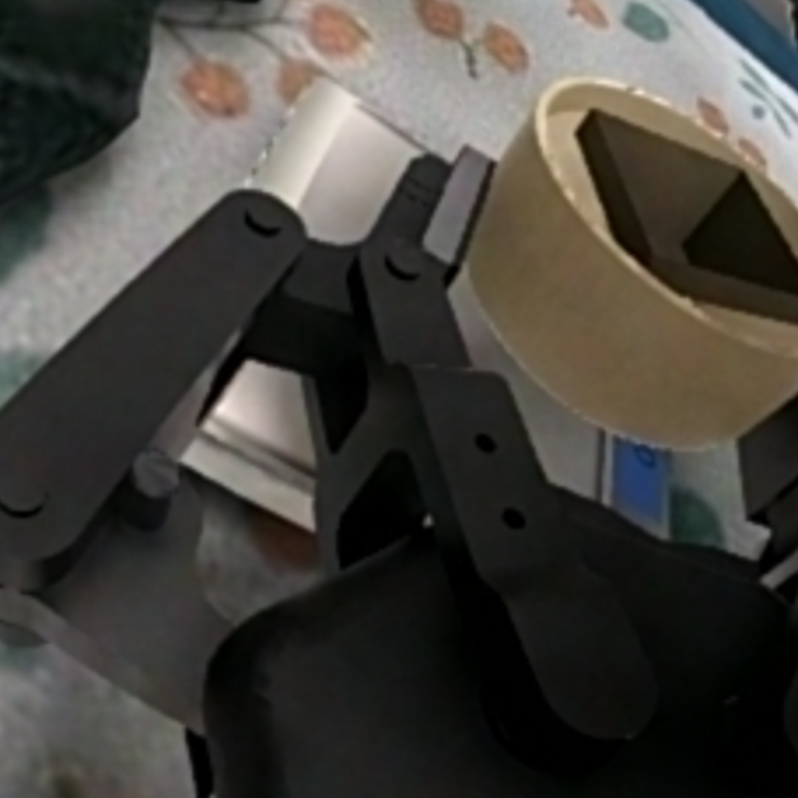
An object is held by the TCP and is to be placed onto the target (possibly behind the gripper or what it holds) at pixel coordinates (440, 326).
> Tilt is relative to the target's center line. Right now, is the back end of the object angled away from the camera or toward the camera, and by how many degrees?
Away from the camera, 4 degrees

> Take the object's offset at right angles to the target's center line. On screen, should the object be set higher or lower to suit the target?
higher

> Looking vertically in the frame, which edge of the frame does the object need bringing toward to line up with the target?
The top edge

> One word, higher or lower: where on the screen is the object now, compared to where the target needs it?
lower

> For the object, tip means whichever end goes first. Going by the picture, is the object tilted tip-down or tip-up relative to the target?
tip-down

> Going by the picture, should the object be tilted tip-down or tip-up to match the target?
tip-up
